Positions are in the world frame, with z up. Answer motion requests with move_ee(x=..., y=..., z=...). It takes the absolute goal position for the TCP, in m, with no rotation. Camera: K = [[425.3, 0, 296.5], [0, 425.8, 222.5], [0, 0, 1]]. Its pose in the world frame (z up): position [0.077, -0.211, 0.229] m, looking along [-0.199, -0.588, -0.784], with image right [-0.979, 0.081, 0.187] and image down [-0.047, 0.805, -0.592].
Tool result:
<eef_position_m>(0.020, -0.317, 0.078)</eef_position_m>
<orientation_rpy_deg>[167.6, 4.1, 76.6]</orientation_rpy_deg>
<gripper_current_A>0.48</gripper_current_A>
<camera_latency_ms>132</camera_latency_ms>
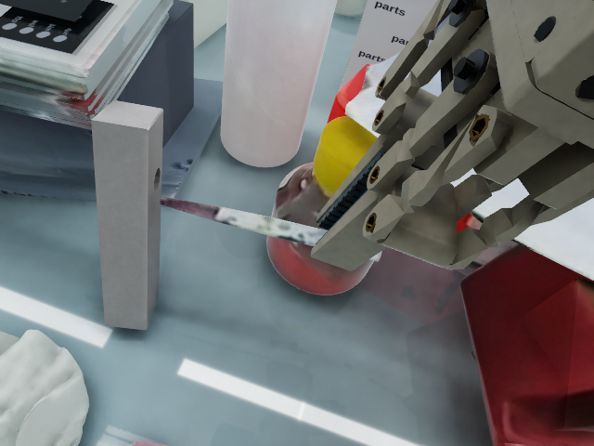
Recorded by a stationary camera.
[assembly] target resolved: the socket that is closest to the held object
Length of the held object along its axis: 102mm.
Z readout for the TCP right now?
0.078 m
